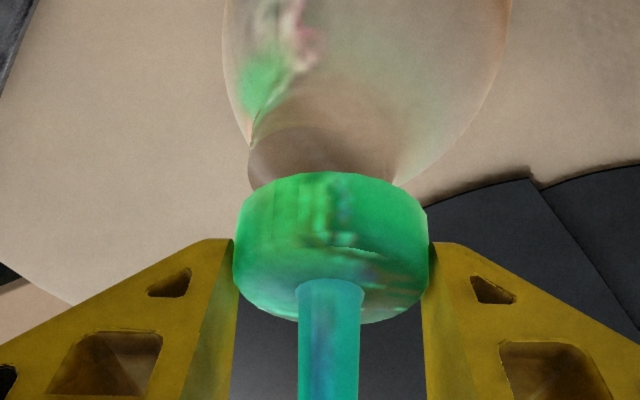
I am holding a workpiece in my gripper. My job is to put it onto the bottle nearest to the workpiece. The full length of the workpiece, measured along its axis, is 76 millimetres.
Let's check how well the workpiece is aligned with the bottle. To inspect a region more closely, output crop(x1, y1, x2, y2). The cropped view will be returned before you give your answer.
crop(170, 20, 550, 400)
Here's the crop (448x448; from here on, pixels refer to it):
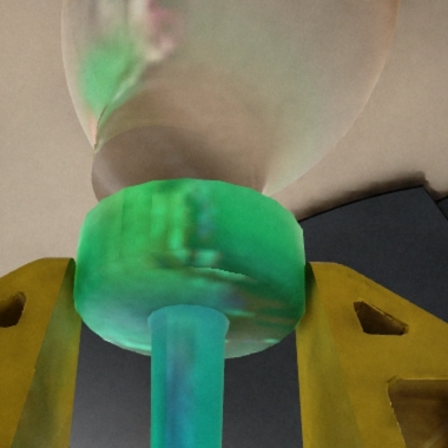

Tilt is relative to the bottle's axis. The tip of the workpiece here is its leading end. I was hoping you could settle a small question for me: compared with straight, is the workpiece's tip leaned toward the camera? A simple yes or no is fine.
Yes

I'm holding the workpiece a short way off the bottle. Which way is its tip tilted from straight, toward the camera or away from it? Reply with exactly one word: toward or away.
toward

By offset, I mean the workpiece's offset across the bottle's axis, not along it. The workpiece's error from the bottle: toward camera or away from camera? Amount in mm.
Away from camera, 3 mm.

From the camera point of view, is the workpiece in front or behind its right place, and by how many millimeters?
Behind, 3 mm

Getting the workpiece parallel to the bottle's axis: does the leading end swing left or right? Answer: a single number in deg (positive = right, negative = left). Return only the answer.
+11

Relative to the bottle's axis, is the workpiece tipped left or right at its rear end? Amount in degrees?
Right, 11°
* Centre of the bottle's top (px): [170, 192]
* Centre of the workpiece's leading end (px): [191, 240]
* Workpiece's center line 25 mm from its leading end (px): [185, 411]
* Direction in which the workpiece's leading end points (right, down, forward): [0.04, -0.83, 0.56]
